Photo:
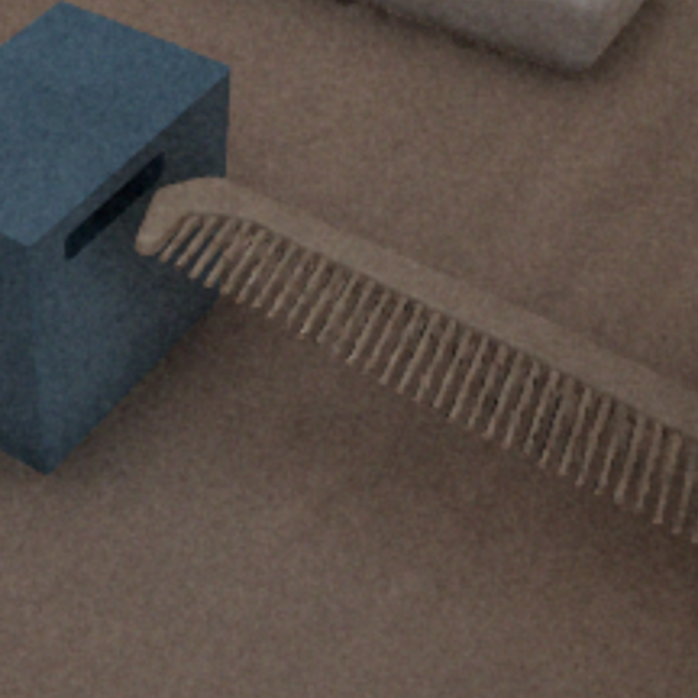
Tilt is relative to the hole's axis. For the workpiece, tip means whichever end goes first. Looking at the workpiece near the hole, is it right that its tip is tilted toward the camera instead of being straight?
Yes

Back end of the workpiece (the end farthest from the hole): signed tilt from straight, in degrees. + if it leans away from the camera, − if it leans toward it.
5°

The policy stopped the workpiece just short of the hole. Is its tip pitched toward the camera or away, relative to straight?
Its tip is pitched toward the camera.

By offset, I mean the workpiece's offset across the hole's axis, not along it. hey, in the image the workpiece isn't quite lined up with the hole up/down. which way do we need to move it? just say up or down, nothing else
down

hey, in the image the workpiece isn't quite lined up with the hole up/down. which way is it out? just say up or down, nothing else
up

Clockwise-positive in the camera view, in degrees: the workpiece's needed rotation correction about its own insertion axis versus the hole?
-9°

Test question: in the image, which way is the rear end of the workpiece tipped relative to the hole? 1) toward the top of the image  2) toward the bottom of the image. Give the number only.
2

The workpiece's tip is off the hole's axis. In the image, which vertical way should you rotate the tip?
Down

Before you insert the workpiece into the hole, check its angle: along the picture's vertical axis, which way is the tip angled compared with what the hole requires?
Up
